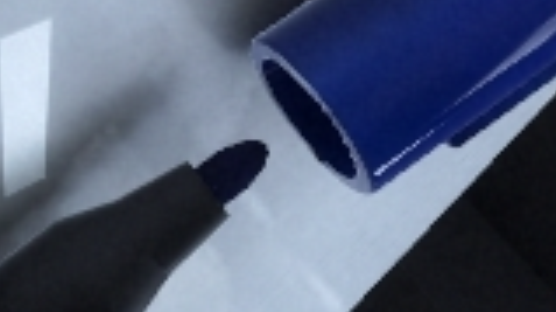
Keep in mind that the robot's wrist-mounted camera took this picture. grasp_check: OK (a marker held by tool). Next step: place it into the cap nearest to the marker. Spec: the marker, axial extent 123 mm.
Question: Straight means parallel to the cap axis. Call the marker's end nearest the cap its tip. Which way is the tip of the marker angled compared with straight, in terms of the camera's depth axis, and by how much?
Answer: Toward the camera, 4.5°
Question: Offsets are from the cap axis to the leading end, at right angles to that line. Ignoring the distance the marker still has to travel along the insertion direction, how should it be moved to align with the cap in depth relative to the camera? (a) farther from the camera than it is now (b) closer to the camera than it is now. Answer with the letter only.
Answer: b
